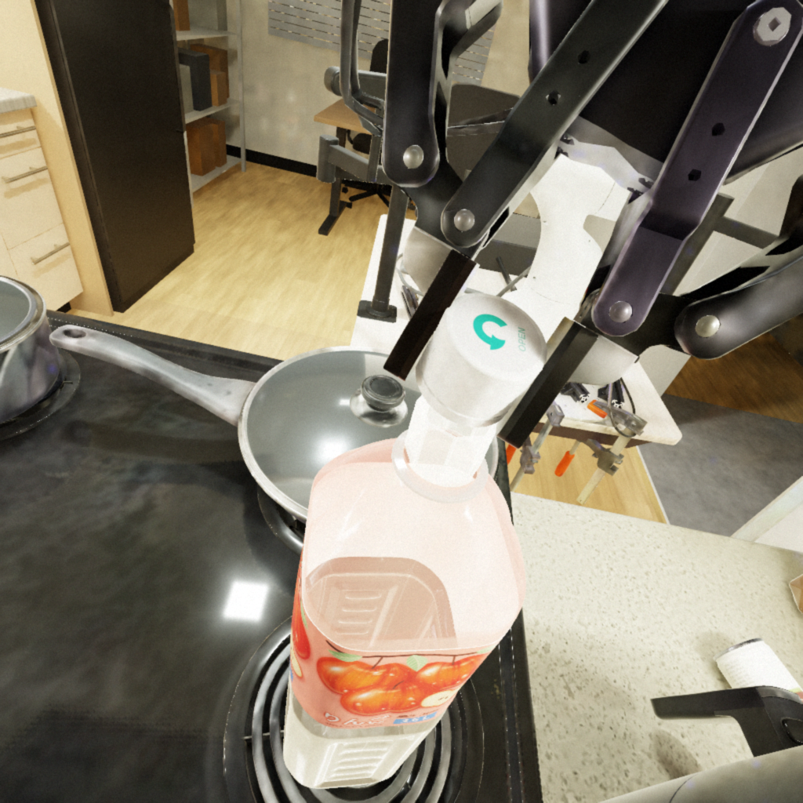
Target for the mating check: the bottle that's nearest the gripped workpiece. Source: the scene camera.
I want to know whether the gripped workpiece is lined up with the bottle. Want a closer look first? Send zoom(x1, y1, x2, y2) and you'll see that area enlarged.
zoom(350, 270, 560, 480)
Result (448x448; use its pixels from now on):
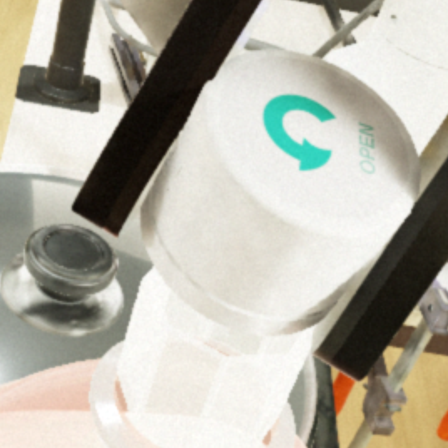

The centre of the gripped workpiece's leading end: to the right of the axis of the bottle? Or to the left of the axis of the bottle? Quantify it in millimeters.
Left, 1.2 mm

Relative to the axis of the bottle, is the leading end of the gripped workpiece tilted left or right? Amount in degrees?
Left, 10°

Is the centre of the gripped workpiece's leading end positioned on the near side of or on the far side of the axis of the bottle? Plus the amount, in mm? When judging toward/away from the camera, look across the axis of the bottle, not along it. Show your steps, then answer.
Leading end at (243, 240), bottle at (231, 299)
Gap along the axis ≈ 6.5 mm
Pushed straight on, it lands at (231, 274)
Its miss has a component of 23.3 px to the far side
Scale that way ≈ 4.3 px/mm
Offset = 23.3 / 4.3 = 5.4 mm
So: Far side, 5.4 mm

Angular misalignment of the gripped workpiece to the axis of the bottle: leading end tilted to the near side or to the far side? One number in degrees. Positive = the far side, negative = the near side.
+12

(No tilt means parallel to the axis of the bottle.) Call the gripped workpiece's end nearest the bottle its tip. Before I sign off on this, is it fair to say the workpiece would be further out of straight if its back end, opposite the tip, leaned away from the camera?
No
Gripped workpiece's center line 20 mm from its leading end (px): (305, 149)
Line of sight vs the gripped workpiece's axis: 44°
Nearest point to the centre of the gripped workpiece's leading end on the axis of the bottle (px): (244, 264)
